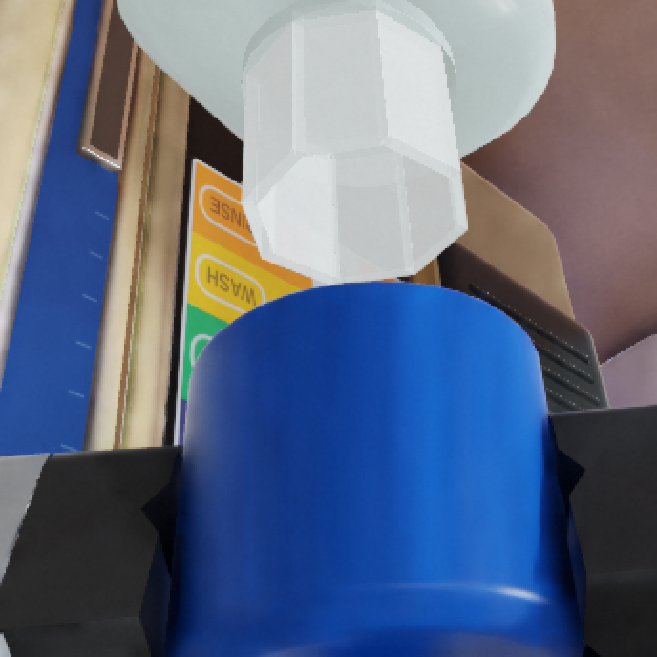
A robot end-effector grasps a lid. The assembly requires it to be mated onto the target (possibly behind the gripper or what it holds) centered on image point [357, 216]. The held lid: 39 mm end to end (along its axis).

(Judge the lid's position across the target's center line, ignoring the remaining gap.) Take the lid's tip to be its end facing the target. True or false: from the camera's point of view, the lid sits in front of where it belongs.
True
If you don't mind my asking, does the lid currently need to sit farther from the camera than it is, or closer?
farther
